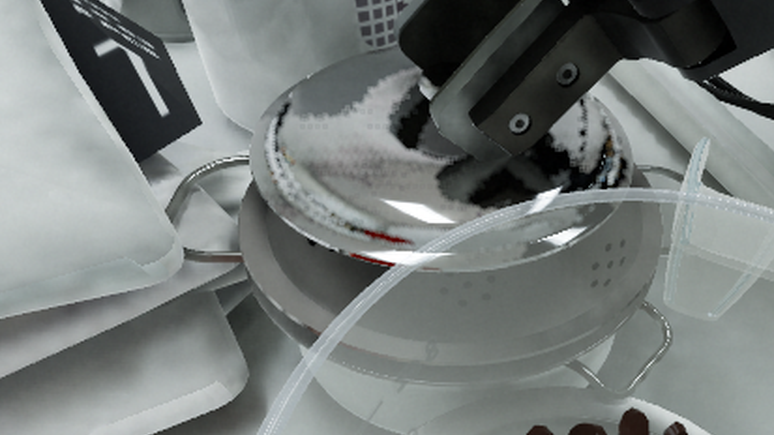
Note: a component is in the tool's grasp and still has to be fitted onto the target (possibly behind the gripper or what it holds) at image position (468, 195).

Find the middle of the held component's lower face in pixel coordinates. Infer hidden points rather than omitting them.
[455, 139]

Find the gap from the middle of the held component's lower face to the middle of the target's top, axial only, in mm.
3.4

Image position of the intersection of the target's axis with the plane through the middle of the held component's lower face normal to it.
[468, 184]

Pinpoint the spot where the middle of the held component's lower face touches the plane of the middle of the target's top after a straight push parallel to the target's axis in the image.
[456, 149]

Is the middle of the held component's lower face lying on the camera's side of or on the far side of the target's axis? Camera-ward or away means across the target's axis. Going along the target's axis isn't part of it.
Far side

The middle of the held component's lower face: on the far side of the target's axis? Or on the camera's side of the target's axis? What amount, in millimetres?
19.6 mm to the far side

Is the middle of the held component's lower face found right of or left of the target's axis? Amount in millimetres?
3.1 mm left

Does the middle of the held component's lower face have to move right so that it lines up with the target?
Yes

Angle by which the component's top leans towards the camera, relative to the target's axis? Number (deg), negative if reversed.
+1
